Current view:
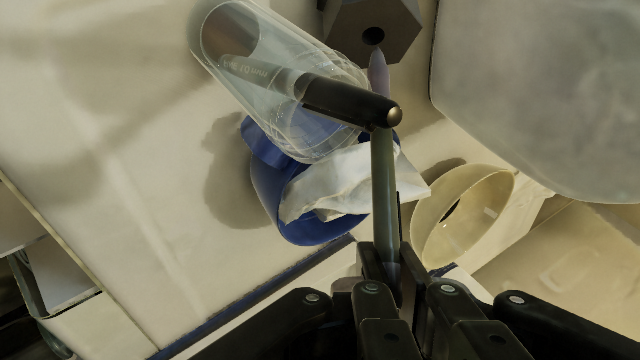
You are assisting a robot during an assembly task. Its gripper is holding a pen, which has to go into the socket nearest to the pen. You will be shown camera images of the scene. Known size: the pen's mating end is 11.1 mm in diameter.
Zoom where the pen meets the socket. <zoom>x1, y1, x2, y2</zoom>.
<zoom>310, 0, 460, 150</zoom>
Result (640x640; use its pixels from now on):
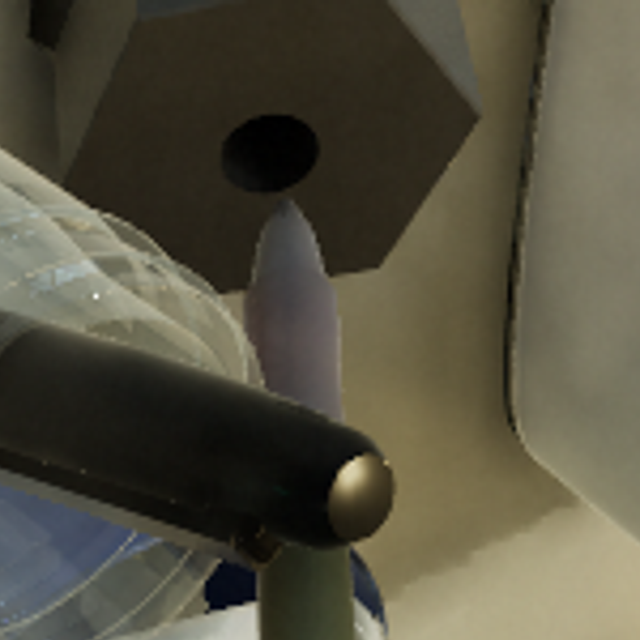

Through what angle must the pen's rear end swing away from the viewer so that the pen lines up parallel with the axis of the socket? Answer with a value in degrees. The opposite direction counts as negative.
0

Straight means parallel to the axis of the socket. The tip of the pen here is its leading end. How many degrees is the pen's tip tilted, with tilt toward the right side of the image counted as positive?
4°

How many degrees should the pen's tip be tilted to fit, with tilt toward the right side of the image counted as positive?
-4°

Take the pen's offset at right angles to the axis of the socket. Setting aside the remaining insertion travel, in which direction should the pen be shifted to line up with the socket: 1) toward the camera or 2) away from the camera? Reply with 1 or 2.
2

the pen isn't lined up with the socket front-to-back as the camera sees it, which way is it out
forward, toward the camera

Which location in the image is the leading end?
(284, 206)

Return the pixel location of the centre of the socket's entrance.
(269, 154)

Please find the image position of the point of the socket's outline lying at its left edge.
(219, 164)

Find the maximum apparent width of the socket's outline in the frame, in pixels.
100

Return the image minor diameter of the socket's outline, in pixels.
77

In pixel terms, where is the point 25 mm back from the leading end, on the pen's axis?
(293, 364)

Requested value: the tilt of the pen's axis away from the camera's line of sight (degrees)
44

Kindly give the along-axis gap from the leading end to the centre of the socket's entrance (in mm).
17

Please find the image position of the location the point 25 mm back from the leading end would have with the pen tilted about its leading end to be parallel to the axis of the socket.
(306, 361)

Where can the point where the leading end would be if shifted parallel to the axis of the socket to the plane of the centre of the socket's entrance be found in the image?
(271, 110)

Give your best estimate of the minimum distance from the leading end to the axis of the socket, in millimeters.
7
